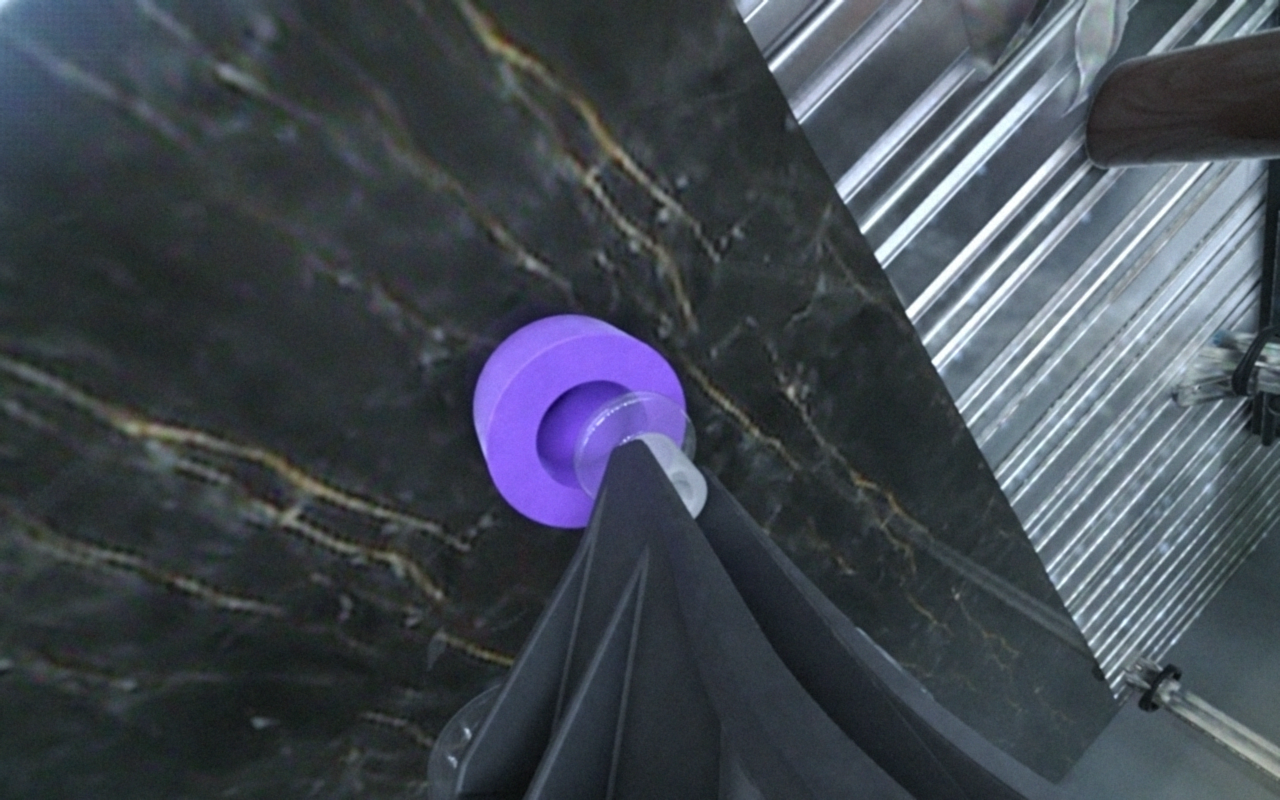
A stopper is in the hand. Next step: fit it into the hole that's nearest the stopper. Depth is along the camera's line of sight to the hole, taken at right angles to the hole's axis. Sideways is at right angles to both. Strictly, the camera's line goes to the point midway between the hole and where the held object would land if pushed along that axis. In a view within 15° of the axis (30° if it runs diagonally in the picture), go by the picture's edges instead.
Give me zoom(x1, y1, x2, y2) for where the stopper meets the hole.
zoom(500, 250, 740, 490)
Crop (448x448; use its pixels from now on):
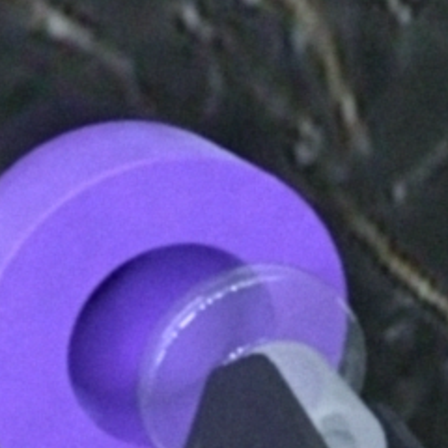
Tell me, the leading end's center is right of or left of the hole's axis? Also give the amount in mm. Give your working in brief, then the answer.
Leading end at [247, 369], hole at [176, 348]
Gap along the axis ≈ 16.7 mm
Pushed straight in, it lands at [210, 331]
Its miss has a component of 36.1 px right
Scale that way ≈ 5.7 px/mm
Offset = 36.1 / 5.7 = 6.3 mm
=> 6.3 mm right
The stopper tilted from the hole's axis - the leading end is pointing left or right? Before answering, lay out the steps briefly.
Leading end at [247, 369]
10 mm back along its center line: [270, 398]
If it were straight, that would be at [272, 396]
The difference has a component of 3.6 px left
At about 6.58 px/mm, that's 3.6 / 6.58 = 0.5 mm
Its back end leans asin(0.5 / 10) = 3° that way, so its leading end points right
=> right
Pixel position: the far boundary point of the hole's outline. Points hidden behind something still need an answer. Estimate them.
[238, 414]
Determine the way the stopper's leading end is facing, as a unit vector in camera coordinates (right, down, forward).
[-0.36, -0.35, 0.86]
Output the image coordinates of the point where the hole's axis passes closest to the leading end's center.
[211, 388]
